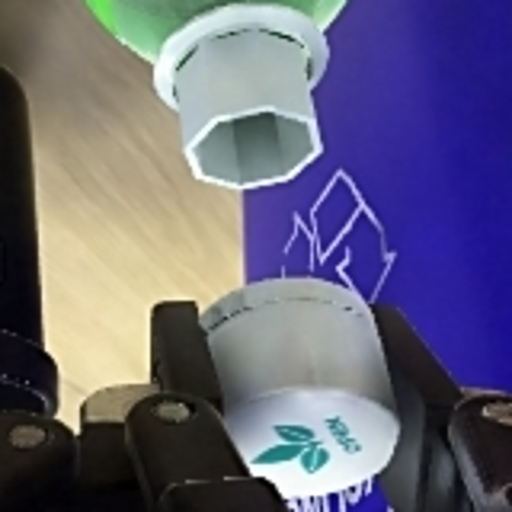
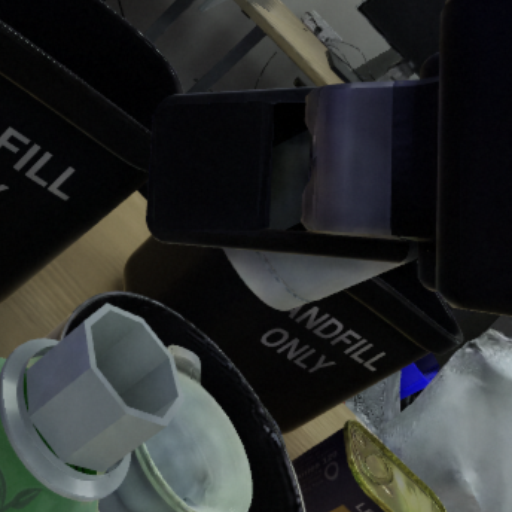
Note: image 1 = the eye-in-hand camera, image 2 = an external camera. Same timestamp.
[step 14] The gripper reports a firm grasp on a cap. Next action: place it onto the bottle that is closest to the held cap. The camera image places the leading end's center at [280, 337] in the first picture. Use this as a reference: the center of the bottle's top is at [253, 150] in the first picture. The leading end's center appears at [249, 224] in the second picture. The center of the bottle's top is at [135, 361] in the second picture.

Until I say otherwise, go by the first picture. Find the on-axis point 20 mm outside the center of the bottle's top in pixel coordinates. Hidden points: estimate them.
[268, 248]
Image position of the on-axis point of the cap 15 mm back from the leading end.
[294, 415]
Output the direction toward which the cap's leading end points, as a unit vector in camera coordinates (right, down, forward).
[0.01, -0.70, 0.72]
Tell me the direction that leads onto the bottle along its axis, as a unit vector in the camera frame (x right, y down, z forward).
[-0.03, -0.84, 0.54]
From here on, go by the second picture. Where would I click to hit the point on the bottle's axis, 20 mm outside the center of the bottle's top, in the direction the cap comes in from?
[213, 299]
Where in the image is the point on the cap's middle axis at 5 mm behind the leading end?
[275, 212]
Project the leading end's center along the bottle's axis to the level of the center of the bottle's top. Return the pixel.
[116, 333]
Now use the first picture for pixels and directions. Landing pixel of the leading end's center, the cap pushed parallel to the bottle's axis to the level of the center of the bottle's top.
[254, 169]
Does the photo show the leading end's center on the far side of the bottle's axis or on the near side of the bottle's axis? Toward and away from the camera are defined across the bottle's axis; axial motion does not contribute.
far side
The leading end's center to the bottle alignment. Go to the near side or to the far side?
near side
